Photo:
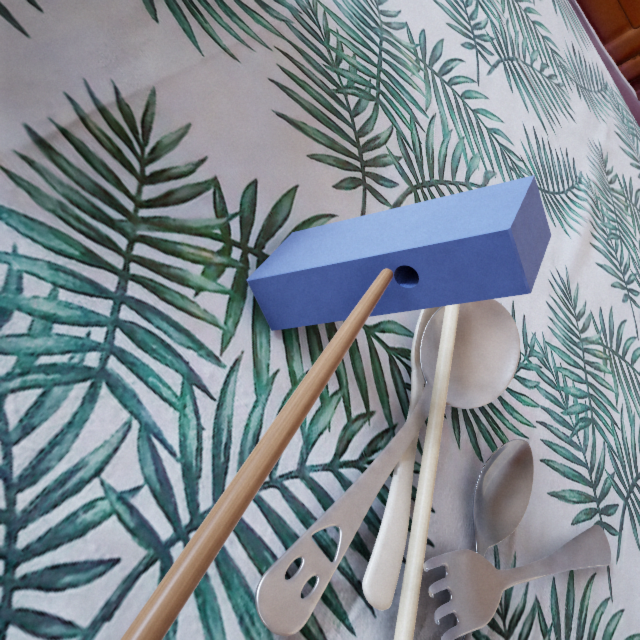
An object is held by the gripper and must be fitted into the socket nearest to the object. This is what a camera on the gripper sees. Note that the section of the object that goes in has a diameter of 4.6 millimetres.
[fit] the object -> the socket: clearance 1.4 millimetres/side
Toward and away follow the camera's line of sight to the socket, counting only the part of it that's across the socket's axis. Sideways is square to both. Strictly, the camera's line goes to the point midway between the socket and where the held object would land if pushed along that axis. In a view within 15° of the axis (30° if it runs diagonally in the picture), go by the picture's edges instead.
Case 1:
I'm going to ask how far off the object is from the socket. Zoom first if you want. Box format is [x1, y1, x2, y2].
[340, 220, 440, 320]
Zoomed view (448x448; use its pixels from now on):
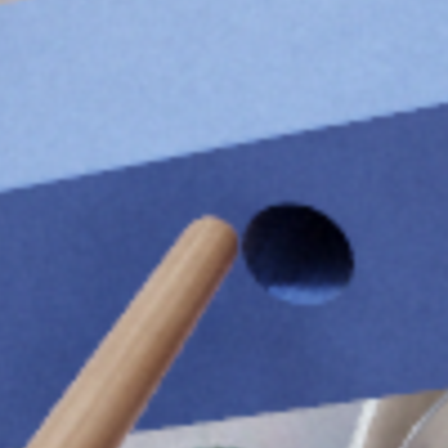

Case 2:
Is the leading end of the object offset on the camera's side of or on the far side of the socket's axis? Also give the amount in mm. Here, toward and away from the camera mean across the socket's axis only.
camera's side, 0.6 mm

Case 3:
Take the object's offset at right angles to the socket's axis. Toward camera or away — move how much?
0.6 mm away from the camera.

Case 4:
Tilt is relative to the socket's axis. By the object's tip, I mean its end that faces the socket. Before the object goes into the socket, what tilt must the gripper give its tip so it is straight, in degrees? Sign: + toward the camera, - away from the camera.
-2°

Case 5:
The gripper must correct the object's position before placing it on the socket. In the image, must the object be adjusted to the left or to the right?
To the right

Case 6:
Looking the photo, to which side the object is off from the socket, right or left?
Left
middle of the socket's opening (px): (297, 254)
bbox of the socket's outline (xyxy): [241, 203, 353, 305]
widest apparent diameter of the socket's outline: 117 px
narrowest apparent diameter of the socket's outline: 95 px
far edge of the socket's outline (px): (271, 293)
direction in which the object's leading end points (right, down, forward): [0.41, -0.56, 0.72]
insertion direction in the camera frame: [0.40, -0.54, 0.74]
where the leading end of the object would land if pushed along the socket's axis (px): (237, 205)
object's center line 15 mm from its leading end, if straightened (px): (132, 359)
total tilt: 2 deg
